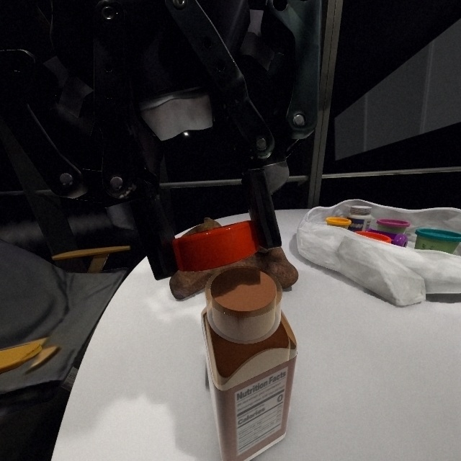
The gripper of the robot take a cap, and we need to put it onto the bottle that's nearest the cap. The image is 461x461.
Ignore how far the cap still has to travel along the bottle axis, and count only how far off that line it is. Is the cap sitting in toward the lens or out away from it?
out
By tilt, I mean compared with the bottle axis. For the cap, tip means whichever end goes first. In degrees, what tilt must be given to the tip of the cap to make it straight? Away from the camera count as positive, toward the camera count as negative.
+14.3°
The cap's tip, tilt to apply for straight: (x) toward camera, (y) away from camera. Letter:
y
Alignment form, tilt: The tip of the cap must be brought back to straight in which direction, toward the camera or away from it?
The tip must be brought back 14.3° away from the camera.
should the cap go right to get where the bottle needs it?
yes
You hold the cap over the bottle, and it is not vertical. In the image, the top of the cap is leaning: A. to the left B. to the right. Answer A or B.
A
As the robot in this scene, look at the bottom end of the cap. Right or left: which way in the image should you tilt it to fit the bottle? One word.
left
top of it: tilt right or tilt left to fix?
right
